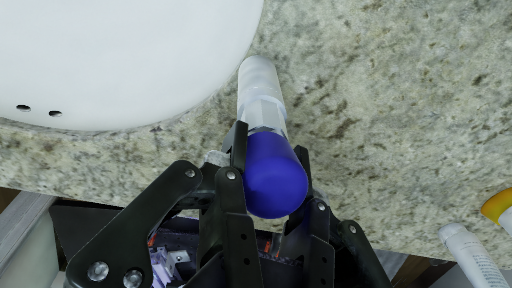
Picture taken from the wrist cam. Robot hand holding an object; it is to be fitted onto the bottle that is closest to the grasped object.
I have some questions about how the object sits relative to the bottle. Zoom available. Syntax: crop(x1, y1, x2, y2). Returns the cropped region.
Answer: crop(190, 100, 320, 230)
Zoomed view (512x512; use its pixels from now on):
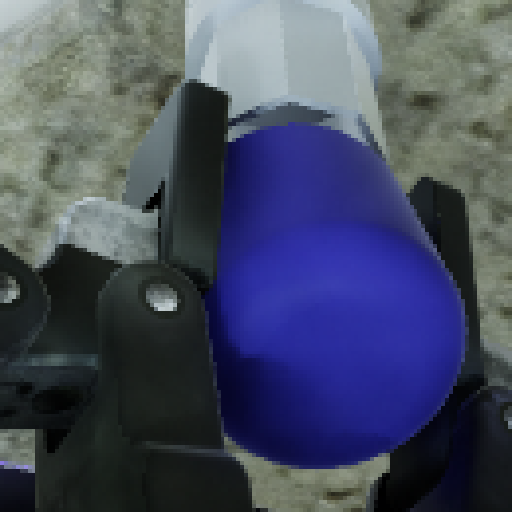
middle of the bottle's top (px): (294, 176)
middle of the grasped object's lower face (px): (288, 235)
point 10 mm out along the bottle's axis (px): (297, 215)
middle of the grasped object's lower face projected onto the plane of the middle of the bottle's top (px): (284, 186)

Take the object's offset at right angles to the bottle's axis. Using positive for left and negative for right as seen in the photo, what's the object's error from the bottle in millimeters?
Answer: +1.6 mm

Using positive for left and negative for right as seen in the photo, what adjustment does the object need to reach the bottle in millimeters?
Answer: -1.6 mm

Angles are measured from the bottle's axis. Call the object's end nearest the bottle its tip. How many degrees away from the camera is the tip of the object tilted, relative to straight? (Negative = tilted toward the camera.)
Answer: 10°

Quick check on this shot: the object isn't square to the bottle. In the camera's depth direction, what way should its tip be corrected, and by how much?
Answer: Toward the camera, 10°
